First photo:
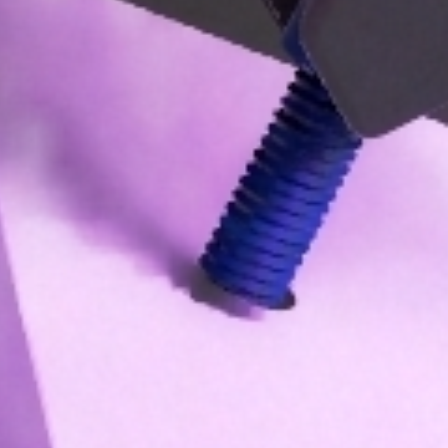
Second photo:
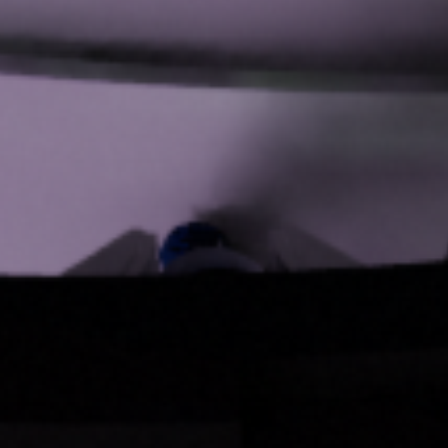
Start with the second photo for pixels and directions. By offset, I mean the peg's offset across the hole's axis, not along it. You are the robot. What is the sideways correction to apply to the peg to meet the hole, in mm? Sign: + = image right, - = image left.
+5 mm
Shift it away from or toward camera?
Away
